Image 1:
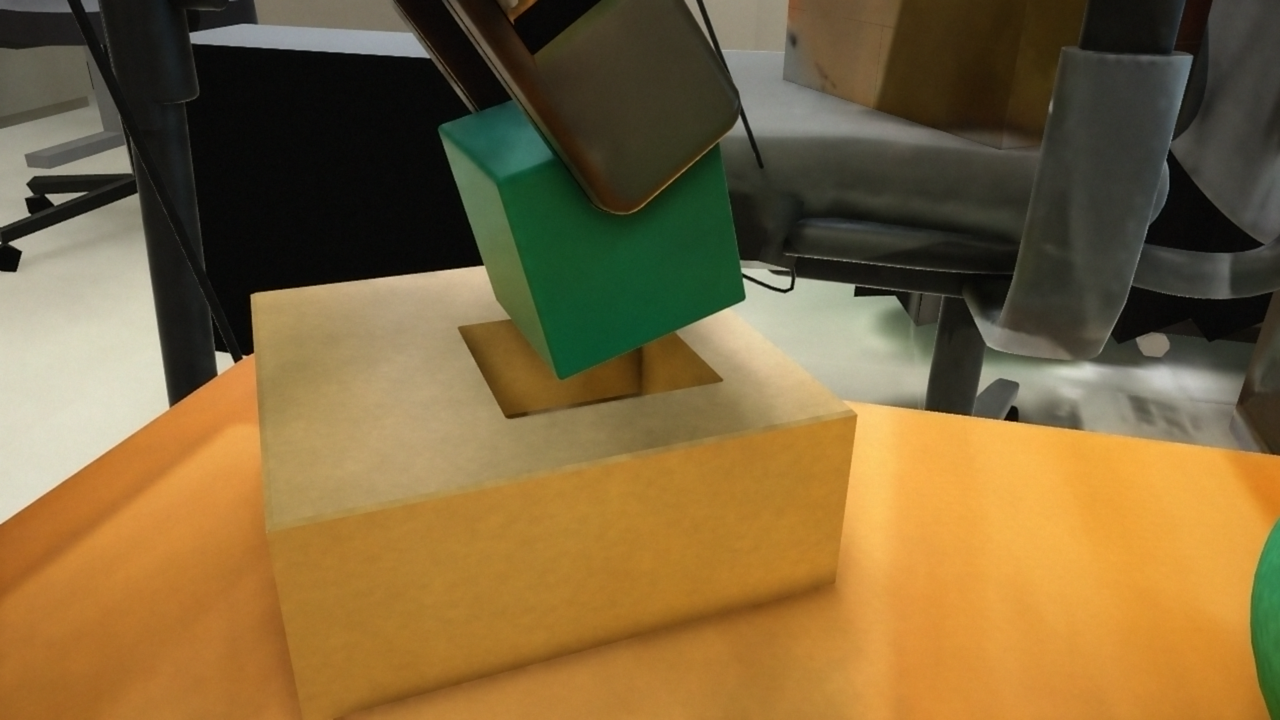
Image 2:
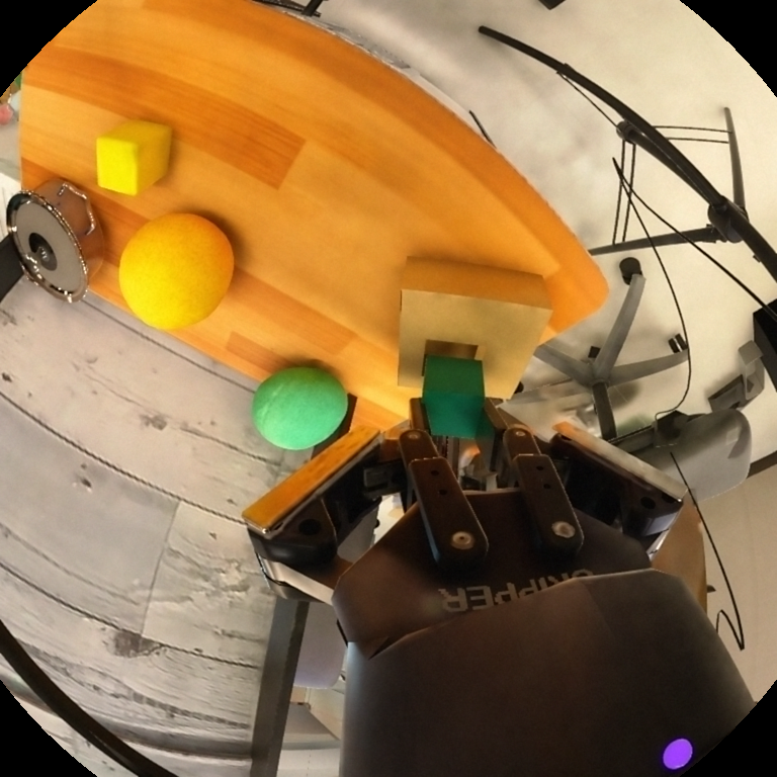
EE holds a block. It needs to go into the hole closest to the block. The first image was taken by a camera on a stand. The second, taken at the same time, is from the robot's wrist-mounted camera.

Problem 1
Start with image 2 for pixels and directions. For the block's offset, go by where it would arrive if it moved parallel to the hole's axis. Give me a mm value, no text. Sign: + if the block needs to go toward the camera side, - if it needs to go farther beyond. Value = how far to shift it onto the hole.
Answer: 5
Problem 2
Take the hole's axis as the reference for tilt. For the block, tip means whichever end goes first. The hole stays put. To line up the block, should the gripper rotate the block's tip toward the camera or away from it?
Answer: Rotate the tip 15° toward the camera.
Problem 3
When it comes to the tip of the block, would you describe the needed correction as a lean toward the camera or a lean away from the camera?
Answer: Toward
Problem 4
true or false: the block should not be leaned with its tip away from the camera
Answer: true
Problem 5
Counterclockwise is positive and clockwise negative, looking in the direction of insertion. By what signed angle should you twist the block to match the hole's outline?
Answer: -3°
